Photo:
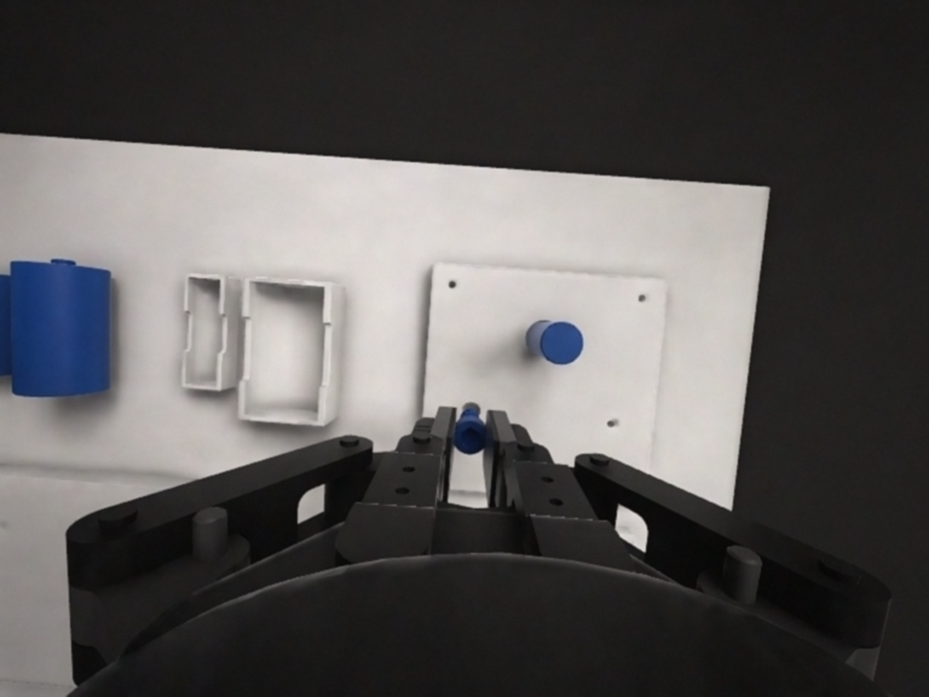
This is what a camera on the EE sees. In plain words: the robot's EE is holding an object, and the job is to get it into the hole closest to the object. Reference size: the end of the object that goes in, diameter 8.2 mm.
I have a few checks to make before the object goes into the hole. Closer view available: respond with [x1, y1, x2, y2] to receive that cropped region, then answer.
[390, 350, 520, 480]
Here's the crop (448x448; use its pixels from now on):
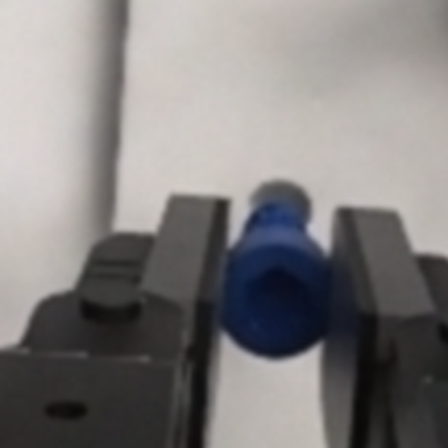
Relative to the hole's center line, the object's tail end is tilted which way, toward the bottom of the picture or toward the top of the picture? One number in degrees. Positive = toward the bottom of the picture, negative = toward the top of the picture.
2
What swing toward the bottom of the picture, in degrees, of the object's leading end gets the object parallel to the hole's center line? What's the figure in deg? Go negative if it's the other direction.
2
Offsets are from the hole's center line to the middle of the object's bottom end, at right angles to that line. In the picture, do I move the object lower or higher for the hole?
Move it lower in the picture.
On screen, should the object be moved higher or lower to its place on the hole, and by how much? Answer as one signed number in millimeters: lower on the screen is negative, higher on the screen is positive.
-1.5 mm
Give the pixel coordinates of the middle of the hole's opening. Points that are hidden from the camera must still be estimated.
(278, 212)
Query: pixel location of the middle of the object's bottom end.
(275, 234)
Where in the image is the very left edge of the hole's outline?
(246, 212)
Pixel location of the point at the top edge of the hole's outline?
(278, 180)
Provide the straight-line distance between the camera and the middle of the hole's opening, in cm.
20.1 cm
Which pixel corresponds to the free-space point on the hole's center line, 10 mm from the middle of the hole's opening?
(278, 228)
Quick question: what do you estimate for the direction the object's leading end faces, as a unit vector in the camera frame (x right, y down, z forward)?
[0.01, -0.09, 1.00]
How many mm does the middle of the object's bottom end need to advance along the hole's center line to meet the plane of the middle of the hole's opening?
Can't tell exactly when looking along the axis: roughly 12 to 33 mm. A look from the side would settle it.
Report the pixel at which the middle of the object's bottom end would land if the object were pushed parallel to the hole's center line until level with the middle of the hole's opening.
(275, 201)
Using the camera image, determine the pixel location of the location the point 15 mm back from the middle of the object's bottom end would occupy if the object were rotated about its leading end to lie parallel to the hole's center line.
(274, 264)
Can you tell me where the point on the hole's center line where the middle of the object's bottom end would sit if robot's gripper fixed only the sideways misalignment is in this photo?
(278, 246)
